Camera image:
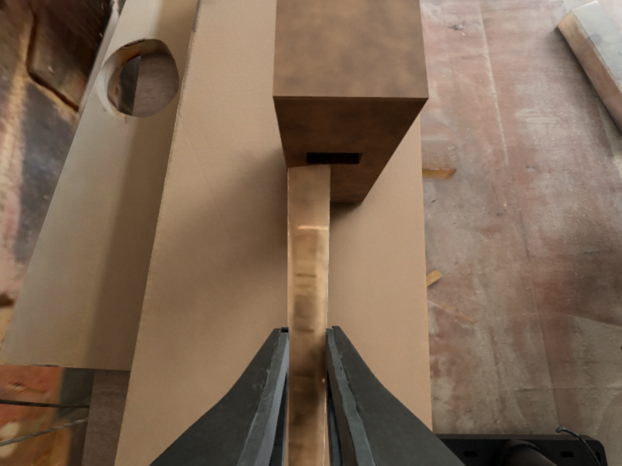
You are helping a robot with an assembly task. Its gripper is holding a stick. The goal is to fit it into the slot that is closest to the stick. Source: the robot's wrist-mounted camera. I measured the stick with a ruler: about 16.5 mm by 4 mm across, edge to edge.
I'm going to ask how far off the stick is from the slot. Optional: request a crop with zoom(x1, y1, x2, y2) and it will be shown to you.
zoom(200, 110, 390, 300)
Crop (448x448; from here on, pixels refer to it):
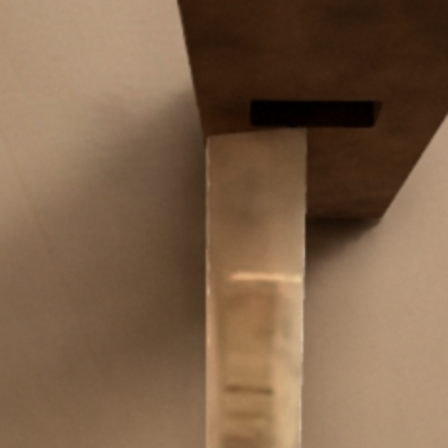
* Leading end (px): [258, 130]
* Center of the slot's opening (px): [313, 114]
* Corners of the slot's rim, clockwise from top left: [248, 99], [384, 101], [373, 127], [248, 126]
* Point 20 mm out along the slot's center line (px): [315, 230]
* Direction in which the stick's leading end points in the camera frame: [-0.01, -1.00, 0.10]
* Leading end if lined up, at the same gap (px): [313, 126]
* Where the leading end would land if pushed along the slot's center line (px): [258, 118]
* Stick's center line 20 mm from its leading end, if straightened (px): [257, 246]
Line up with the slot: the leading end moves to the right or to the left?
Right
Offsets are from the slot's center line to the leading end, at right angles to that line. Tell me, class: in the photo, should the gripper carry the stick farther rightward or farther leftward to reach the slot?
It should carry it farther rightward.
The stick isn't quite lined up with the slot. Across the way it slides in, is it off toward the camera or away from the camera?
away
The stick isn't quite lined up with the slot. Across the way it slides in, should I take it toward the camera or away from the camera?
toward
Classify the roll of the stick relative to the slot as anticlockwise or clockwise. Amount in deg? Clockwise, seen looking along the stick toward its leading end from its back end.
0°
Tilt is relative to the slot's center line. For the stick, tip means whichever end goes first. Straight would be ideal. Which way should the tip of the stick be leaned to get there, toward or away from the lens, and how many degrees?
Away from the lens, 6°
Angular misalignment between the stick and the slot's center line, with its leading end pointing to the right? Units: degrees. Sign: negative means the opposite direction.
0
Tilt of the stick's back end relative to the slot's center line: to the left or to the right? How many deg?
0°
